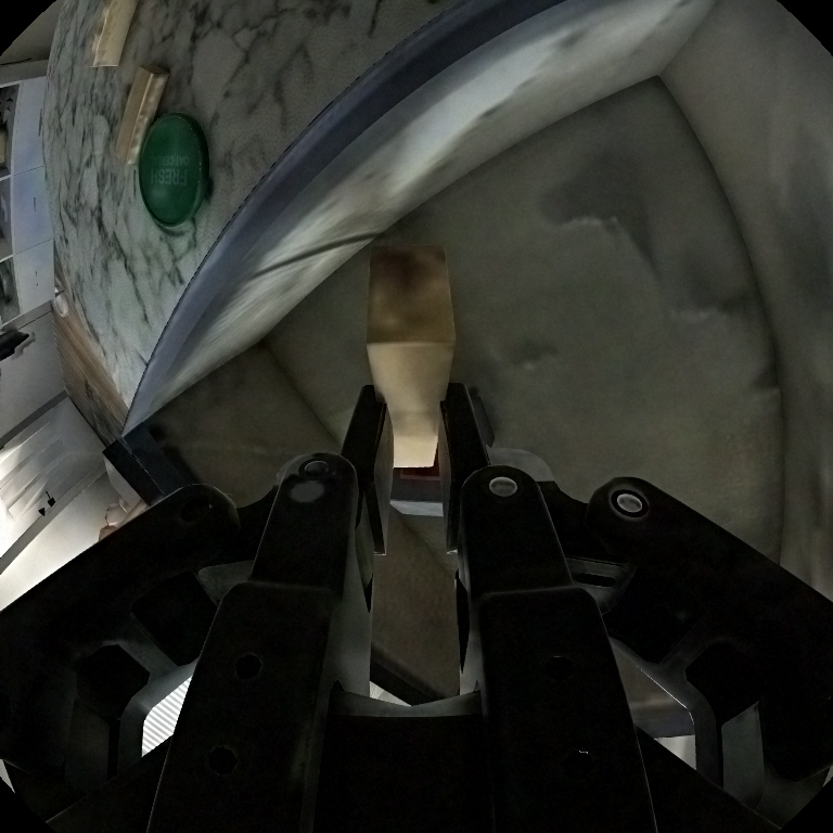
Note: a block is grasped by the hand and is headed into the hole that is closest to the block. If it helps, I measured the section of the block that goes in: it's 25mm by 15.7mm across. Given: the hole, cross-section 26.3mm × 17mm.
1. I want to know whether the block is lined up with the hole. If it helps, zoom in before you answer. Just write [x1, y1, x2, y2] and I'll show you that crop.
[160, 270, 530, 640]
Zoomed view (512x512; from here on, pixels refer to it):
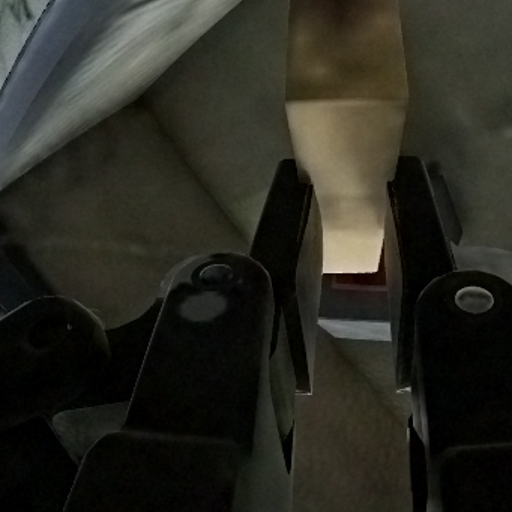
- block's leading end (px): (345, 228)
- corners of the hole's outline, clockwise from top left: (347, 206), (399, 205), (389, 285), (334, 284)
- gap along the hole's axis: 23.5 mm
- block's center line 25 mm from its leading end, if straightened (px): (311, 178)
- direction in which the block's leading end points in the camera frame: [0.01, 0.40, 0.92]
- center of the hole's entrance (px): (367, 244)
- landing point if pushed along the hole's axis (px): (370, 262)
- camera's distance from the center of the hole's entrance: 15.9 cm

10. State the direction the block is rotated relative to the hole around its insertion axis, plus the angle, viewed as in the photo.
counterclockwise, 9°

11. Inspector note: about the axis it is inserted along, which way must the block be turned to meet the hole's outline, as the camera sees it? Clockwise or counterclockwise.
clockwise

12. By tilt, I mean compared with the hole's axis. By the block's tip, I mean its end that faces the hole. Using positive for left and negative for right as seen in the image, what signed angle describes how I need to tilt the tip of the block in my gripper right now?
-16°

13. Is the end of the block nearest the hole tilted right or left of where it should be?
left

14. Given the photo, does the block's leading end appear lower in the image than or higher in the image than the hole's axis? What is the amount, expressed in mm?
6.0 mm lower
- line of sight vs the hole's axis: 29°

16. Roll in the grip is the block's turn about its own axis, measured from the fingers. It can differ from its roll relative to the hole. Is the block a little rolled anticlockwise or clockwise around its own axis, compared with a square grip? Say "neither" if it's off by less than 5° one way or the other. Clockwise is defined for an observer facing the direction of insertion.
neither

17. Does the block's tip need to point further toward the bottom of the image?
Yes

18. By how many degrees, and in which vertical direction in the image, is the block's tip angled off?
6° up
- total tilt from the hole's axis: 17°
